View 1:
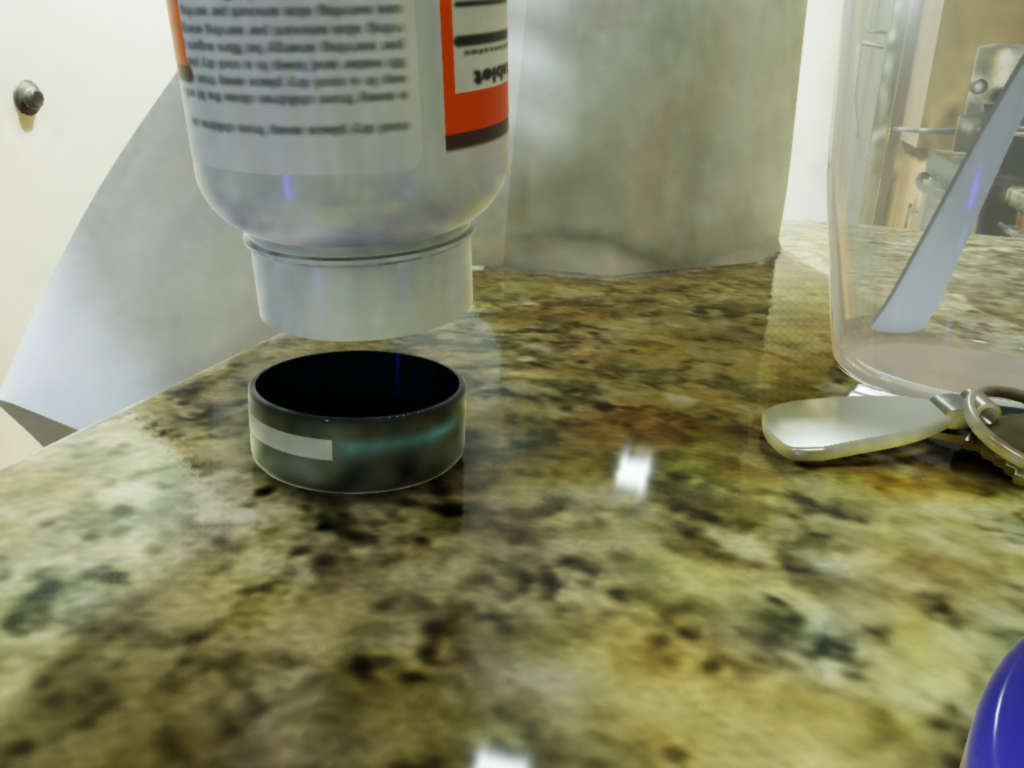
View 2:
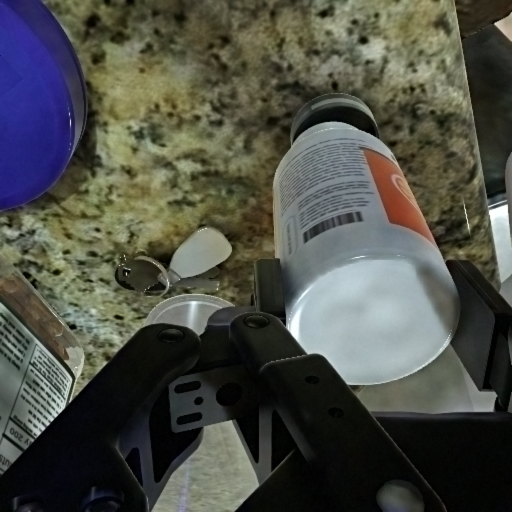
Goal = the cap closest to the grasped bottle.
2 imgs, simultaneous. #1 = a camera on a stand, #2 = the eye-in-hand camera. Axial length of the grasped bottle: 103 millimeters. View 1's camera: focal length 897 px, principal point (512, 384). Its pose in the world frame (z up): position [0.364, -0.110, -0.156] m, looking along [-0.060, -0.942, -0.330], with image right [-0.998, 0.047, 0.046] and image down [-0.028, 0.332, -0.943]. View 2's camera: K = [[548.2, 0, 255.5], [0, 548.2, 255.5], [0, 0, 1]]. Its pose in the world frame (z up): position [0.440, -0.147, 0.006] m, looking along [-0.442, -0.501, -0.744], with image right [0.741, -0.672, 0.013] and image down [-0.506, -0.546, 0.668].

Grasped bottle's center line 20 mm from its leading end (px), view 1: (357, 187)
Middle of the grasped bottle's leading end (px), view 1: (367, 301)

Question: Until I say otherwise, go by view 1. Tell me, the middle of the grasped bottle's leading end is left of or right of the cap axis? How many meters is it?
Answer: 0.0017 m right

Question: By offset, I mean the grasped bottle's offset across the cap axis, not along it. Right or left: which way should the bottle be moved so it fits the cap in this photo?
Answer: left
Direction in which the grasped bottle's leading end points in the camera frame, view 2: [0.00, -0.58, 0.82]
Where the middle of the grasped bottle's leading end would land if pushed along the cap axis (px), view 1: (368, 389)
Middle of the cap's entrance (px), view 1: (359, 380)

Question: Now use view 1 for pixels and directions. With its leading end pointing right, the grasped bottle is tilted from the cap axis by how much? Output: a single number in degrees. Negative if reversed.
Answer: 4

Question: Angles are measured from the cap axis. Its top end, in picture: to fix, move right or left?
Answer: right
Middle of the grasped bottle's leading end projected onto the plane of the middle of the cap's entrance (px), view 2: (325, 143)
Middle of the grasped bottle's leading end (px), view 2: (330, 162)
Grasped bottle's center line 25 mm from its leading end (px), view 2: (336, 190)

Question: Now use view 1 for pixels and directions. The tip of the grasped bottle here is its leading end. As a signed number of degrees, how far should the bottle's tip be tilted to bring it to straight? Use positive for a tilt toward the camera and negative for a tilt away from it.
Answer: +5°

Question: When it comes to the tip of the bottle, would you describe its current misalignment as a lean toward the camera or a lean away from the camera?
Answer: Away
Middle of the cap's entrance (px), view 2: (335, 146)
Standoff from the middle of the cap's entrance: 0.0163 m

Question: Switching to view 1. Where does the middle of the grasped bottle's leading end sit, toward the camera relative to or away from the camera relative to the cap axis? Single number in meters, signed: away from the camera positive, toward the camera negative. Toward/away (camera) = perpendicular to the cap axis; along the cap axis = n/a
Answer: -0.0047

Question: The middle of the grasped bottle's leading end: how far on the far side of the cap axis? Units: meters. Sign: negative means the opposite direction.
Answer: -0.0047
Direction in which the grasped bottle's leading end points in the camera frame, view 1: [0.02, 0.91, 0.42]

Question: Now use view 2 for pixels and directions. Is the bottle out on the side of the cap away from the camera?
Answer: No
